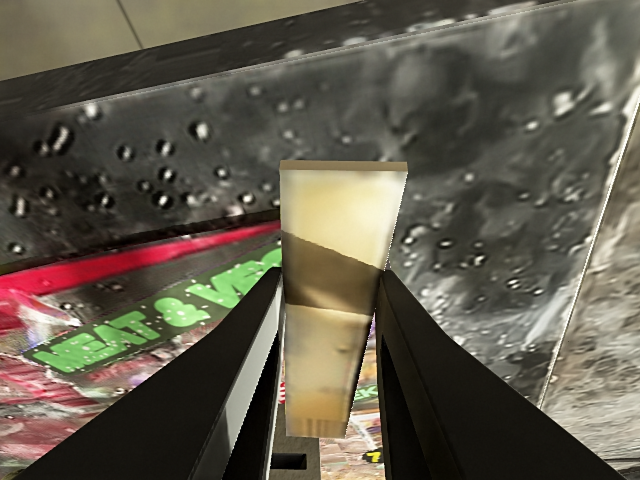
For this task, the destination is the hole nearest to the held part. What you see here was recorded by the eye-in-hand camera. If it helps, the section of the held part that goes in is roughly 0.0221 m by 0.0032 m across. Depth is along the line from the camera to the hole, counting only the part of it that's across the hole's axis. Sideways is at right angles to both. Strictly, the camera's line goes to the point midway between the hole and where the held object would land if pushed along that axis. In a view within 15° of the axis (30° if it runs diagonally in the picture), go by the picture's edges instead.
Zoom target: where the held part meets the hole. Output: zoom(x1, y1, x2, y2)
zoom(220, 210, 490, 480)
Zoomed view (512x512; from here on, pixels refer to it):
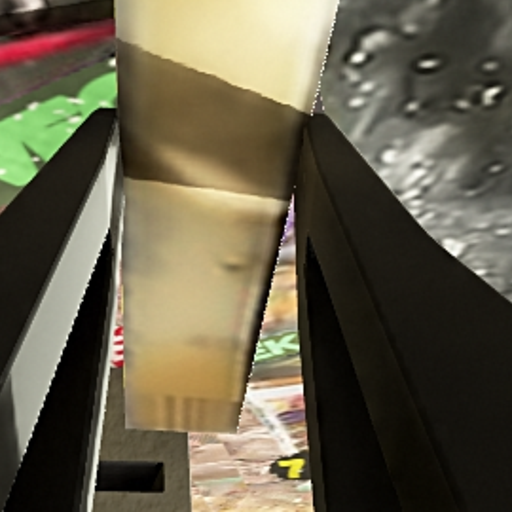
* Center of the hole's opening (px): (107, 475)
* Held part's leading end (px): (181, 425)
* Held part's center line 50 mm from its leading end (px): (191, 309)
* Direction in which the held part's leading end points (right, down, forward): [-0.04, 0.66, 0.75]
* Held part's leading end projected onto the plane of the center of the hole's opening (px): (152, 485)
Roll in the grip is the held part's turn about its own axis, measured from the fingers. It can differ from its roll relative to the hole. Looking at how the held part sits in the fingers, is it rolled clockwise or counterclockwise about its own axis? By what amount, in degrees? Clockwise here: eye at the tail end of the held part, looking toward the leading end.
Clockwise, 1 degree
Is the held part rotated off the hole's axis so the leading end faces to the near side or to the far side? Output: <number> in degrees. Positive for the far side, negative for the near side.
5
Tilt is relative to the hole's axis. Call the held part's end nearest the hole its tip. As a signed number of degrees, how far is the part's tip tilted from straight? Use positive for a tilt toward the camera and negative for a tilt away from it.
-5°
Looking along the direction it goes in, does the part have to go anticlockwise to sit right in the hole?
Yes
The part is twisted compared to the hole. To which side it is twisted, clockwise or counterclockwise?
Clockwise
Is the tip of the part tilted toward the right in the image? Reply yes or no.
yes
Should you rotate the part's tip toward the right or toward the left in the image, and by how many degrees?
Toward the left, 8°
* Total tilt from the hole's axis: 9 degrees
